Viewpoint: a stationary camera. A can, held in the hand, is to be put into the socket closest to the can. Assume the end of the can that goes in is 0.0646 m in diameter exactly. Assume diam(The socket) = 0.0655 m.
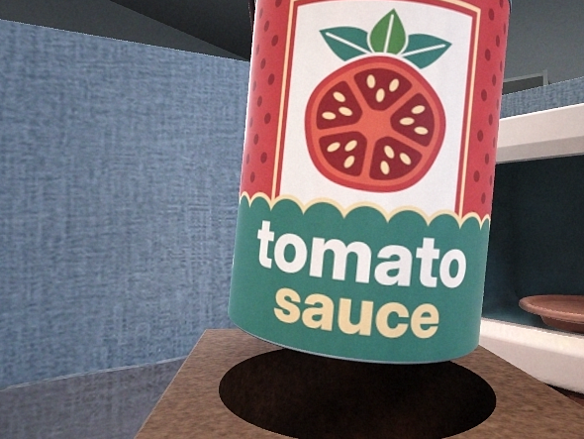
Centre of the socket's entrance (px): (352, 379)
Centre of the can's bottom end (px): (349, 320)
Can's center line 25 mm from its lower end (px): (357, 226)
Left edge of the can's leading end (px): (230, 306)
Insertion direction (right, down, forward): [-0.01, 1.00, -0.05]
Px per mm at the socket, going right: 4.1
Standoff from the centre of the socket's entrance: 12.8 mm
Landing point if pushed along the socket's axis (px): (349, 370)
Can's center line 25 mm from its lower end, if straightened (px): (349, 226)
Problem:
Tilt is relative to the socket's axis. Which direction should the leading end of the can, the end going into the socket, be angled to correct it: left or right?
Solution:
right
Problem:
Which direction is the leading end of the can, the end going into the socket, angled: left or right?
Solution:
left
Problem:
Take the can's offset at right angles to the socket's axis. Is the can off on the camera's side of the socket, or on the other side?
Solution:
the other side
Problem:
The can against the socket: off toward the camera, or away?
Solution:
away
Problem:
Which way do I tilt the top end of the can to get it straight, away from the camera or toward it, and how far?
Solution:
Away from the camera, 2 degrees
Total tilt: 6°
